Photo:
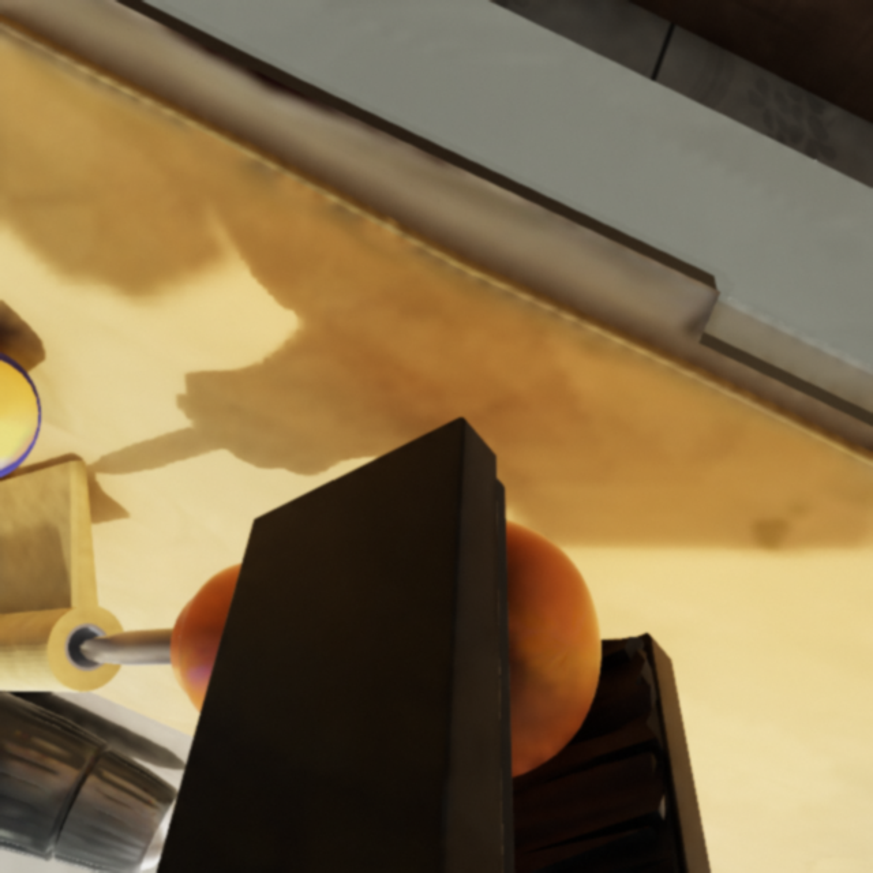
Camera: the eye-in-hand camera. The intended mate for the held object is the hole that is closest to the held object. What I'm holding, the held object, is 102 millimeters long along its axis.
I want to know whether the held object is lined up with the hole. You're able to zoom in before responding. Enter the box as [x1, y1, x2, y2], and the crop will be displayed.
[0, 520, 240, 760]
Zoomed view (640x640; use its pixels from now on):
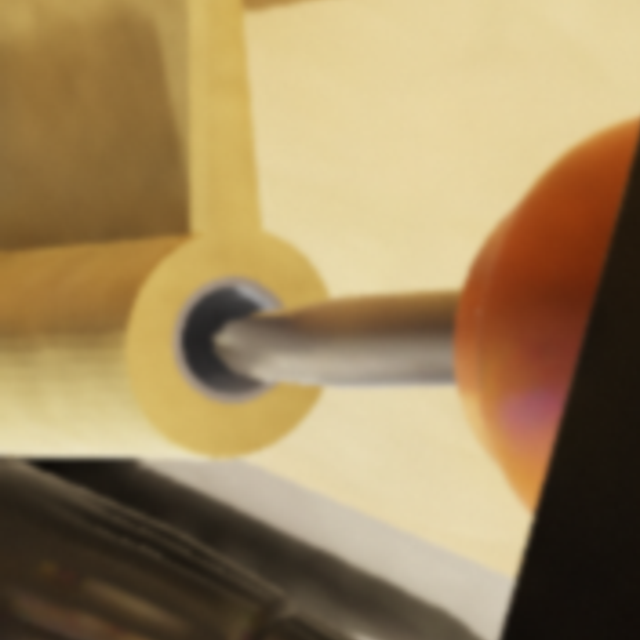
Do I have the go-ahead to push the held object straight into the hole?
No. Move the held object 5 mm to the far side. Then slide it straight in.
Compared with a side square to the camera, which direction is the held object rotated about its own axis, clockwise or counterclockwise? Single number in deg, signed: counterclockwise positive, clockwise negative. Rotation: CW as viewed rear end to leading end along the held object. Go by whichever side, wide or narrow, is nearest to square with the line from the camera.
8
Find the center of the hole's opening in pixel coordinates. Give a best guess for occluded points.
[234, 341]
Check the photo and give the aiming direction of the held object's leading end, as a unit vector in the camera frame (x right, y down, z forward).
[-0.74, 0.14, 0.65]
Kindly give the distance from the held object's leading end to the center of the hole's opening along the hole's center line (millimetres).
7
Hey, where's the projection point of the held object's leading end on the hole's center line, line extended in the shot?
[286, 339]
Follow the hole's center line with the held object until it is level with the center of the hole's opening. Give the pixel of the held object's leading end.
[166, 344]
